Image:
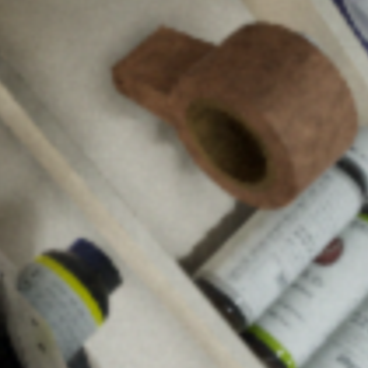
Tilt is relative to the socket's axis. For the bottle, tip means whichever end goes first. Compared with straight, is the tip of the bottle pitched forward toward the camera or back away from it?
The tip is pitched back away from the camera.
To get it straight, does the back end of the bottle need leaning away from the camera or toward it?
Away from the camera
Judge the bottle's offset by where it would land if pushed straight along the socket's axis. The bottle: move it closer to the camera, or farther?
Farther
